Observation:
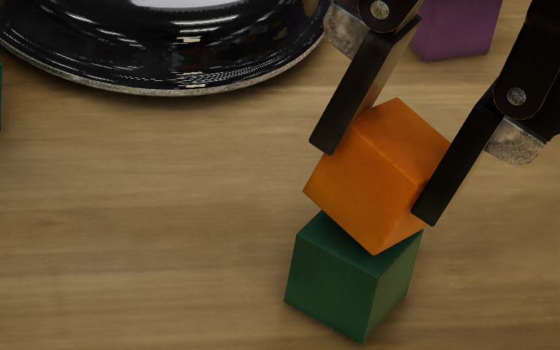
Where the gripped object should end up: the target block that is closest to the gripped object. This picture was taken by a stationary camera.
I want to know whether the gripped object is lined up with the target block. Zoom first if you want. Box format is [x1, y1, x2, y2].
[190, 60, 440, 310]
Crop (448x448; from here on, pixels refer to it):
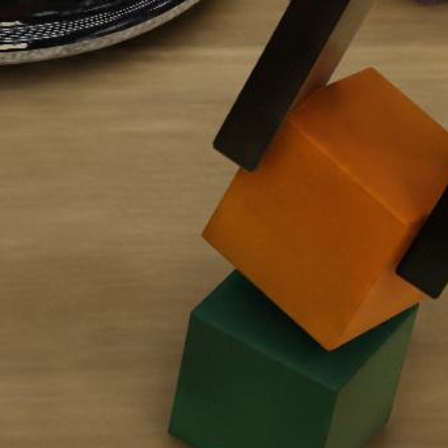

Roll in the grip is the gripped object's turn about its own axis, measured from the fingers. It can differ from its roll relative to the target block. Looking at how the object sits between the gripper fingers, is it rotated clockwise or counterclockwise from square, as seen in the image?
Clockwise

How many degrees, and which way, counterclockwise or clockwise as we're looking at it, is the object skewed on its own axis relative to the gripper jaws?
13 degrees clockwise

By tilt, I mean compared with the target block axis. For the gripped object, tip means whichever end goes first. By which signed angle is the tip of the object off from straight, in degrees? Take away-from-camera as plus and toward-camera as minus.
-6°

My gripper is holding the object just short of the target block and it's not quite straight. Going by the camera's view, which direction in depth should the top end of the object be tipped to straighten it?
Toward the camera

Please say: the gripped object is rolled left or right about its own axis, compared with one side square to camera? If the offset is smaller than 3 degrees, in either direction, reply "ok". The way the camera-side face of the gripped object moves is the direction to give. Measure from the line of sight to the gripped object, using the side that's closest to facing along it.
left

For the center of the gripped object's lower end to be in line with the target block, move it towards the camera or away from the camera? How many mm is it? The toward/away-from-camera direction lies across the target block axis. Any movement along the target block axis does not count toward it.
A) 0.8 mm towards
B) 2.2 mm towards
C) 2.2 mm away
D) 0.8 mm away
B

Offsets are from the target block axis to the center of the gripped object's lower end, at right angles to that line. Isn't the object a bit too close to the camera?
No

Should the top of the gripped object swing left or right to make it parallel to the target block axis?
left

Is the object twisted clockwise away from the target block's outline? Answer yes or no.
Yes

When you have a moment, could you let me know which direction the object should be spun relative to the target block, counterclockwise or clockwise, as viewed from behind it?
Counterclockwise

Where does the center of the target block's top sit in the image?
(306, 305)

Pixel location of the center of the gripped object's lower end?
(312, 269)

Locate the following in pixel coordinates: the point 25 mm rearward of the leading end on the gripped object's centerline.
(388, 144)

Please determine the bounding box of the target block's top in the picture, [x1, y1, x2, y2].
[188, 225, 422, 391]

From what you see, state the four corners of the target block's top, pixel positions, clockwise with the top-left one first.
(188, 311), (277, 225), (422, 300), (337, 391)

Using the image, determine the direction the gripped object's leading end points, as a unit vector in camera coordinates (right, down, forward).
[-0.41, 0.72, 0.56]

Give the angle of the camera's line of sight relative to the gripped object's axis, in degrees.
57 degrees

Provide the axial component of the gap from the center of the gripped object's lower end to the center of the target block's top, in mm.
5.3 mm

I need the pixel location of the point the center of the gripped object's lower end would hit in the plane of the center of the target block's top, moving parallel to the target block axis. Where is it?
(306, 295)
